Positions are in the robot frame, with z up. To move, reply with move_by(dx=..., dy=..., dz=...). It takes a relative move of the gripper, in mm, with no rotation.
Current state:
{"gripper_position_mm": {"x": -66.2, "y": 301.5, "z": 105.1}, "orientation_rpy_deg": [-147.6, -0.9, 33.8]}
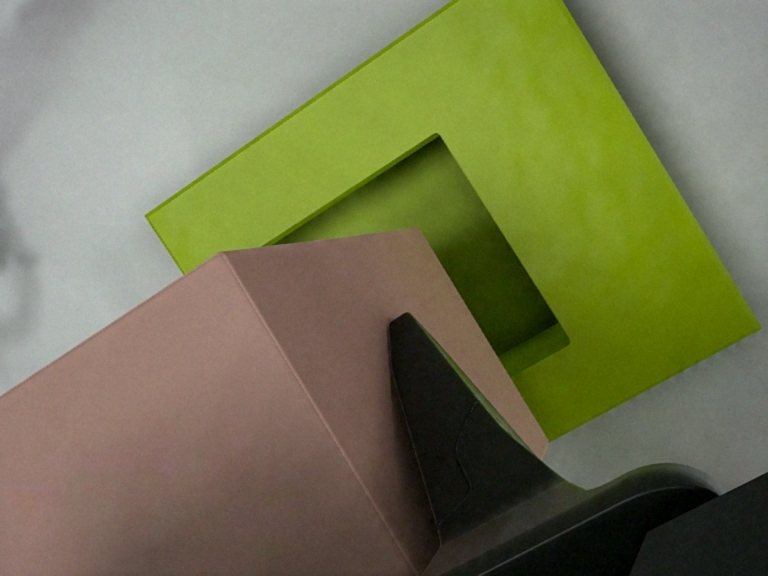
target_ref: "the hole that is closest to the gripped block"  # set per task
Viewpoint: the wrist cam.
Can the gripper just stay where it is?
move_by(dx=0.0, dy=0.0, dz=0.0)
